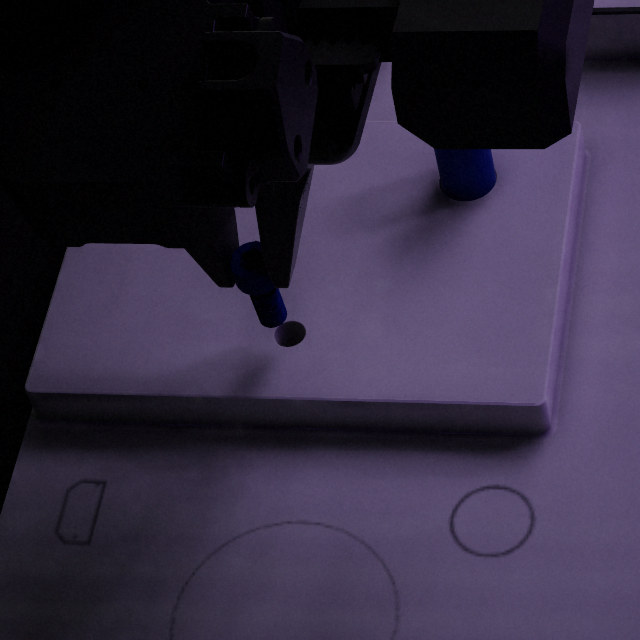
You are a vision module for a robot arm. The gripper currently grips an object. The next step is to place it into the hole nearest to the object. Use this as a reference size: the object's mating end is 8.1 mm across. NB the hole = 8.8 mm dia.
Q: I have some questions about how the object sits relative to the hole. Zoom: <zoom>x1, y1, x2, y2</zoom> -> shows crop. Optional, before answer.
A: <zoom>200, 240, 360, 400</zoom>
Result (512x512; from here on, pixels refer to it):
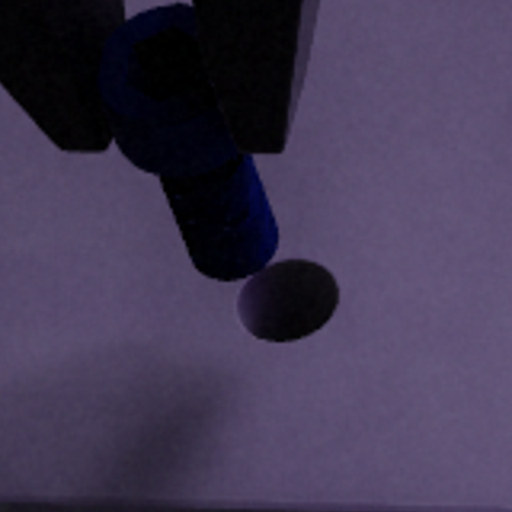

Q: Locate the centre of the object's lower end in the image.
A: x=235, y=245

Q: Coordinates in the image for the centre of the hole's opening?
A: x=287, y=300

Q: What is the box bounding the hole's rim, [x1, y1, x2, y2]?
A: [237, 260, 337, 340]

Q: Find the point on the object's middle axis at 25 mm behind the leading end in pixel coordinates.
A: x=174, y=86

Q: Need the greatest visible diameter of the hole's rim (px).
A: 102 px

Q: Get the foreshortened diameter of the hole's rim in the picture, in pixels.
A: 77 px

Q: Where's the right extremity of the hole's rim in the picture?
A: x=335, y=284

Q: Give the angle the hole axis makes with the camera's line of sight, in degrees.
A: 40.0°

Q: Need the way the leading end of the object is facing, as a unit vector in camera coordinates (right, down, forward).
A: [0.19, 0.53, 0.82]

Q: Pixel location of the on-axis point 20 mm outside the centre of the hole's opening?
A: x=242, y=158

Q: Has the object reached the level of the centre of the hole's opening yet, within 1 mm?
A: No

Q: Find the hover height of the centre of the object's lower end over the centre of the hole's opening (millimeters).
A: 11.1 mm

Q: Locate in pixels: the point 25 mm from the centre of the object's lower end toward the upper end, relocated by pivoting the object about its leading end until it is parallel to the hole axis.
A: x=176, y=62

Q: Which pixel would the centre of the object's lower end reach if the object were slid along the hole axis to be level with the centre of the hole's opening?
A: x=260, y=323

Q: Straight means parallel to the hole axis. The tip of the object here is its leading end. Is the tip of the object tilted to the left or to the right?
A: The tip is tilted to the right.

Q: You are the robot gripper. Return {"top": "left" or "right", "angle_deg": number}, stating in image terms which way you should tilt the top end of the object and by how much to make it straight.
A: {"top": "right", "angle_deg": 1.7}

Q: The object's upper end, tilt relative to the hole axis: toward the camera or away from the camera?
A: Toward

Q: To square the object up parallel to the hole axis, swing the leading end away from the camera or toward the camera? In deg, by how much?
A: Toward, 5.7°

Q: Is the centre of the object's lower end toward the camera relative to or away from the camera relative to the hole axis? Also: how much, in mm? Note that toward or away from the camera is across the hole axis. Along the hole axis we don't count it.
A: Toward, 1.6 mm

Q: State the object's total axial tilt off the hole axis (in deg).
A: 5.9°
